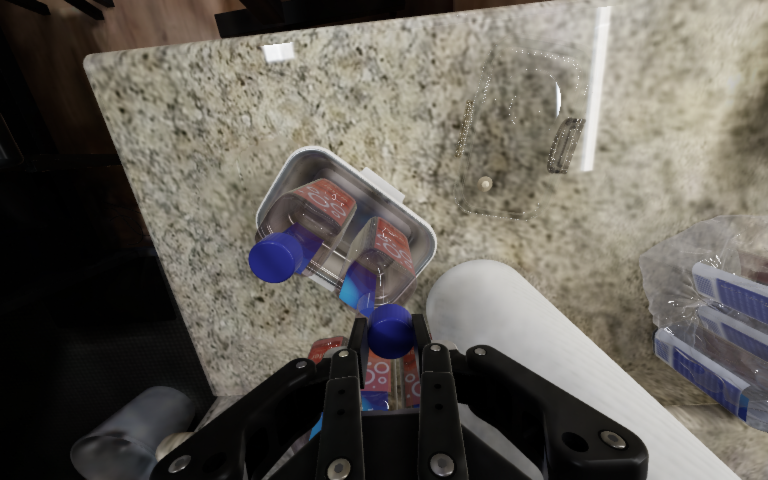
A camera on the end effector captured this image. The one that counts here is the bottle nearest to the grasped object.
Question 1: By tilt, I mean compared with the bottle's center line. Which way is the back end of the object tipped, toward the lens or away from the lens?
Toward the lens
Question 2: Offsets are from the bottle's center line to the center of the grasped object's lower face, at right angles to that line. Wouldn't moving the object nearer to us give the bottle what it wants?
No
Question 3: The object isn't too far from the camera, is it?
No, it isn't.
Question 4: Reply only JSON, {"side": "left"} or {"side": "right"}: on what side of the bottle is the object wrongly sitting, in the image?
{"side": "right"}
